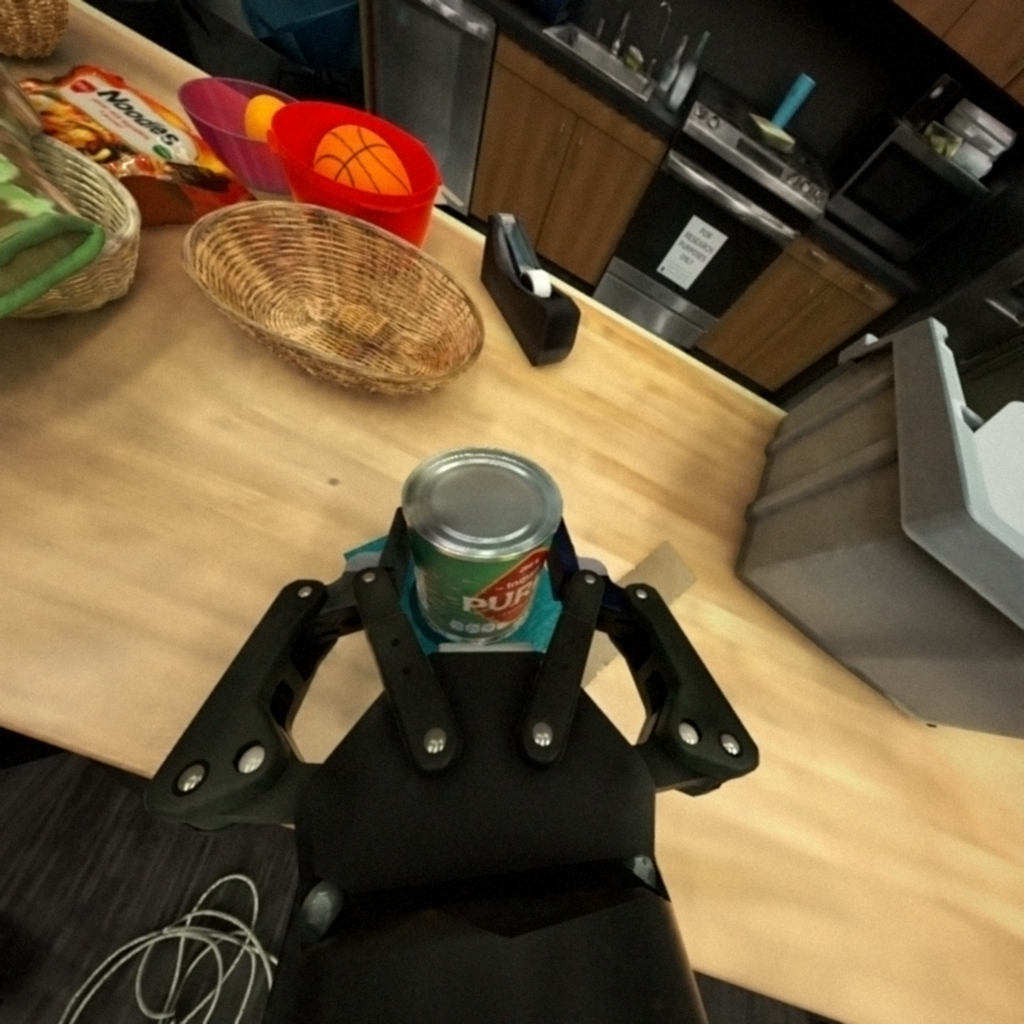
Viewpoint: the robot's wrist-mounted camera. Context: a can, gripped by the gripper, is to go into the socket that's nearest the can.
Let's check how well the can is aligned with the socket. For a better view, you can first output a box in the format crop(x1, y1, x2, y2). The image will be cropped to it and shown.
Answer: crop(300, 430, 540, 670)
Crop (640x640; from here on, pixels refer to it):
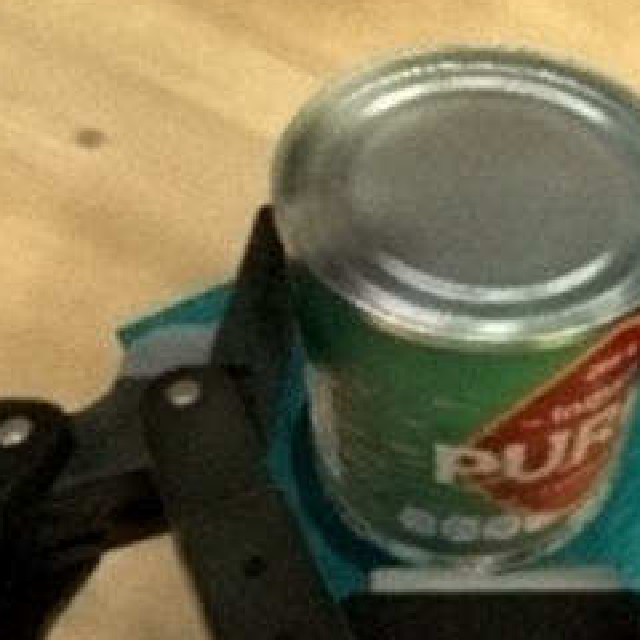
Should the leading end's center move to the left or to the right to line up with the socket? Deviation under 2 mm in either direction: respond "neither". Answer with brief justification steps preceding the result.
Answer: Leading end at (471, 421), socket at (444, 433)
Gap along the axis ≈ 14.2 mm
Pushed straight in, it lands at (459, 432)
Its miss has a component of 15.1 px to the right
Scale that way ≈ 4.25 px/mm
Offset = 15.1 / 4.25 = 3.6 mm
So: left
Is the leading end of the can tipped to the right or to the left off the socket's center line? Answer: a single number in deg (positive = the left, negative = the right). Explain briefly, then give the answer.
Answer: Leading end at (471, 421)
50 mm back along its center line: (484, 273)
If it were straight, that would be at (530, 365)
The difference has a component of 43.9 px to the left
At about 5.61 px/mm, that's 43.9 / 5.61 = 7.8 mm
Its back end leans asin(7.8 / 50) = 9° that way, so its leading end points to the right
So: -9
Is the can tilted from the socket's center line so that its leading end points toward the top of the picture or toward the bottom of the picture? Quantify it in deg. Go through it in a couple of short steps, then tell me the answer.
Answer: Leading end at (471, 421)
50 mm back along its center line: (484, 273)
If it were straight, that would be at (530, 365)
The difference has a component of 94.5 px toward the top of the picture
At about 5.5 px/mm, that's 94.5 / 5.5 = 17.2 mm
Its back end leans asin(17.2 / 50) = 20° that way, so its leading end points toward the bottom of the picture
So: down, 20°
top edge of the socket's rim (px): (452, 293)
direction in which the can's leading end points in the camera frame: [-0.12, 0.70, 0.71]
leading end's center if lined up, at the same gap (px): (455, 421)
